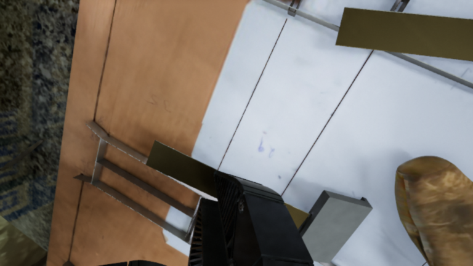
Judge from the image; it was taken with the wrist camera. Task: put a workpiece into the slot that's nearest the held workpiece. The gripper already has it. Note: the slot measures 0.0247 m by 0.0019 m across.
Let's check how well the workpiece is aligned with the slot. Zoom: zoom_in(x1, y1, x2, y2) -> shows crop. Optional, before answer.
zoom_in(260, 166, 360, 266)
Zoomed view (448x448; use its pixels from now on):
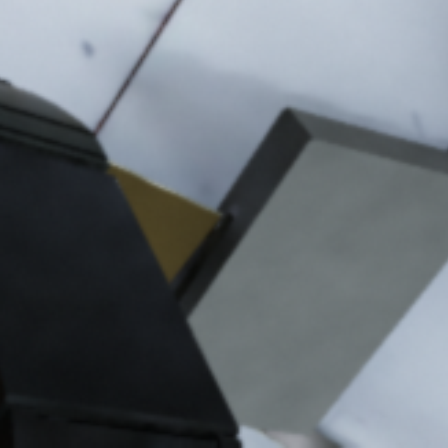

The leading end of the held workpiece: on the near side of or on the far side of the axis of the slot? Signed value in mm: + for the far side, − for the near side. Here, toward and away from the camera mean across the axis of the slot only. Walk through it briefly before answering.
Leading end at (185, 259), slot at (197, 264)
Gap along the axis ≈ 2.6 mm
Pushed straight in, it lands at (197, 262)
Its miss has a component of 0.3 px to the far side
Scale that way ≈ 3.72 px/mm
Offset = 0.3 / 3.72 = 0.1 mm
=> 0.1

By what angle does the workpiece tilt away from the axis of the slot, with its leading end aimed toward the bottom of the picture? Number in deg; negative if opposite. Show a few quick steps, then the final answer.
Leading end at (185, 259)
10 mm back along its center line: (137, 236)
If it were straight, that would be at (139, 250)
The difference has a component of 12.9 px toward the top of the picture
At about 6.05 px/mm, that's 12.9 / 6.05 = 2.1 mm
Its back end leans asin(2.1 / 10) = 12° that way, so its leading end points toward the bottom of the picture
=> 12

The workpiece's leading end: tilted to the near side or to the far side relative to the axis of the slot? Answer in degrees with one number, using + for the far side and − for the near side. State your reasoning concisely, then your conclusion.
If it were straight, the workpiece would be seen about 52° from end-on
It's seen about 60° from end-on
Its back end leans 60 - 52 = 8° to the far side, so its leading end points to the near side
=> -8

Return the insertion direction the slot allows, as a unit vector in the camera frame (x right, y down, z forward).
[0.92, 0.30, 0.26]

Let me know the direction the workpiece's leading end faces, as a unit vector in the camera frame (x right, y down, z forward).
[0.89, 0.44, 0.06]

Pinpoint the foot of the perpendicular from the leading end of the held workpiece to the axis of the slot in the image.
(186, 262)
